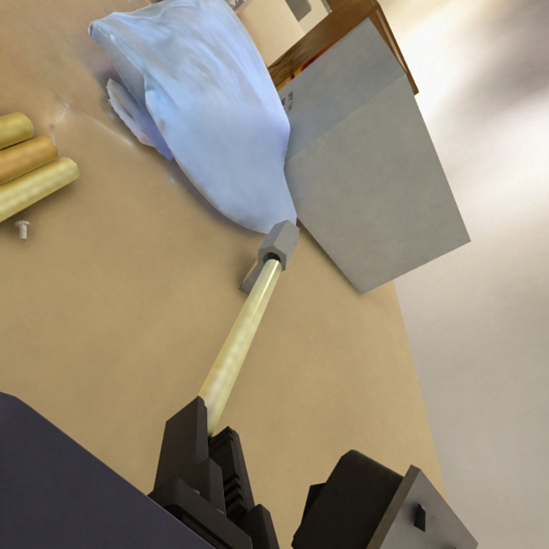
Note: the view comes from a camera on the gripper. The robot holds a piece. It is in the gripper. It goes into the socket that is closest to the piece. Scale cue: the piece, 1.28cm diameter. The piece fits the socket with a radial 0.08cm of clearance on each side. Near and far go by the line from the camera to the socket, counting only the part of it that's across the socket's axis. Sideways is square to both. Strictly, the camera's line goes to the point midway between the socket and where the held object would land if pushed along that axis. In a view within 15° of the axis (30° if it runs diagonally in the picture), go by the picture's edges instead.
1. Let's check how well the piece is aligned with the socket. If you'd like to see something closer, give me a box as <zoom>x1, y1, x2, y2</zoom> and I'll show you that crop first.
<zoom>220, 220, 320, 320</zoom>
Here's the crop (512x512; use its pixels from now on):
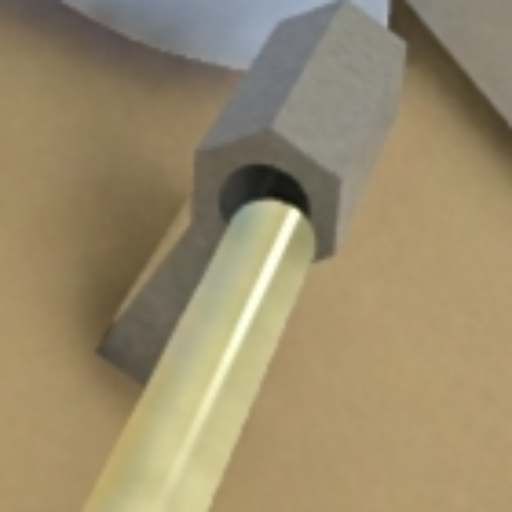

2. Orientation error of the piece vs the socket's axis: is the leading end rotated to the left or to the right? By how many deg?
1° left

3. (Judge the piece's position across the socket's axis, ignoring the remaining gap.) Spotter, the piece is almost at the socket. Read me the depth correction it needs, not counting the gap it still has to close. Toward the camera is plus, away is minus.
-4 mm

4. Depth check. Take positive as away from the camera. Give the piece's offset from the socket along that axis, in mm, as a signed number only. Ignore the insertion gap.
-4

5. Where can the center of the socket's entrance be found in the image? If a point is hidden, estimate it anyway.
[263, 206]

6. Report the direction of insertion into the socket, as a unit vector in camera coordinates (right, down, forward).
[0.24, -0.49, 0.84]

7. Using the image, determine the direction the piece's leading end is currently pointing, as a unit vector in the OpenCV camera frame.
[0.22, -0.49, 0.85]

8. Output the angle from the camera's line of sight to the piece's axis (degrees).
31

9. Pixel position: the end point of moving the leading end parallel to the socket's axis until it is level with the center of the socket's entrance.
[294, 195]

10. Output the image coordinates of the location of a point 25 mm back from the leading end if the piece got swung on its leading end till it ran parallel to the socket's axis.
[225, 330]
